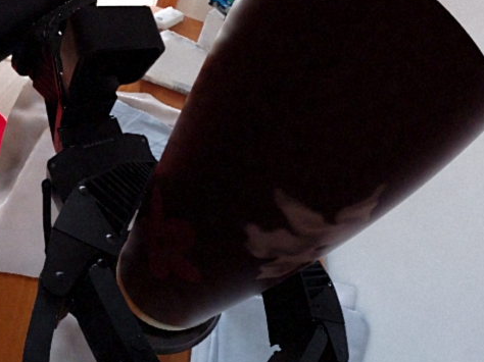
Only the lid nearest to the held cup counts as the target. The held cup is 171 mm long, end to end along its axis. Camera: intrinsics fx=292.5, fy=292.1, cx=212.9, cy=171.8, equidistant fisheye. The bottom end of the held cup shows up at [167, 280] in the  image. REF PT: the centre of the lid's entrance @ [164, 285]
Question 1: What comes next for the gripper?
Tilt the held cup's upper end 8° left and 9° down in the image, pivoting on its leading end. Then slide it straight in.
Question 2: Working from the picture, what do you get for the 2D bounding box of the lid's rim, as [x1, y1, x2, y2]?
[109, 236, 215, 339]
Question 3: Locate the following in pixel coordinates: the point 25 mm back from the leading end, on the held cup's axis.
[184, 262]
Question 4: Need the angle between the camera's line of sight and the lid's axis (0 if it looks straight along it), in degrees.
19
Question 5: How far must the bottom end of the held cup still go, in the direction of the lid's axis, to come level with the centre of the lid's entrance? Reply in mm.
12.7 mm
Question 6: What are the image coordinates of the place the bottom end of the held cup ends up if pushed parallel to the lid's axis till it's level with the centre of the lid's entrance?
[163, 284]
